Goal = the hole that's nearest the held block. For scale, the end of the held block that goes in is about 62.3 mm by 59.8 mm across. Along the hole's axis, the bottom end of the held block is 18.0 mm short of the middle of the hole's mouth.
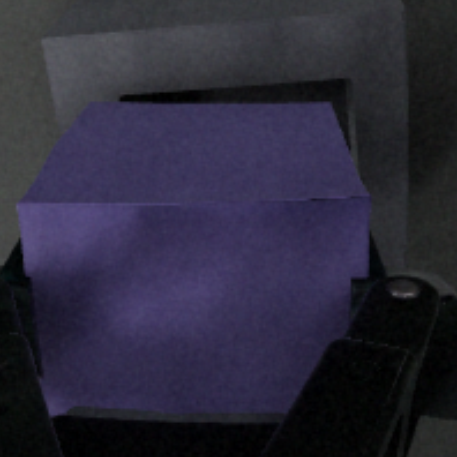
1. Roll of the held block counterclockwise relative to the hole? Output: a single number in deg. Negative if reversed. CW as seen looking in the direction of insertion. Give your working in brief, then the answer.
Across its leading end, its midline runs from (94, 209) to (331, 212)
Matched to the hole, that would run from (95, 219) to (331, 201)
So it's rolled about 5° clockwise
Answer: -5
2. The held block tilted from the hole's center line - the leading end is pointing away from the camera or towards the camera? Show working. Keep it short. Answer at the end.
Leading end at (212, 212)
50 mm back along its center line: (198, 313)
If it were straight, that would be at (192, 343)
The difference has a component of 28.9 px towards the camera
At about 3.75 px/mm, that's 28.9 / 3.75 = 7.7 mm
Its back end leans asin(7.7 / 50) = 9° that way, so its leading end points away from the camera
Answer: Away
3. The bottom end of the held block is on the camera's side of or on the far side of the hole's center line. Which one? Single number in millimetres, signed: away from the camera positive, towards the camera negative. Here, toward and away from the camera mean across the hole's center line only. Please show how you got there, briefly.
Leading end at (212, 212), hole at (245, 186)
Gap along the axis ≈ 18.0 mm
Pushed straight in, it lands at (217, 177)
Its miss has a component of 5.7 px towards the camera
Scale that way ≈ 3.12 px/mm
Offset = 5.7 / 3.12 = 1.8 mm
Answer: -1.8
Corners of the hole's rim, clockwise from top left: (117, 95), (357, 77), (363, 268), (151, 279)
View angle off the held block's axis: 24 deg
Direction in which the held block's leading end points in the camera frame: [0.05, -0.17, 0.98]
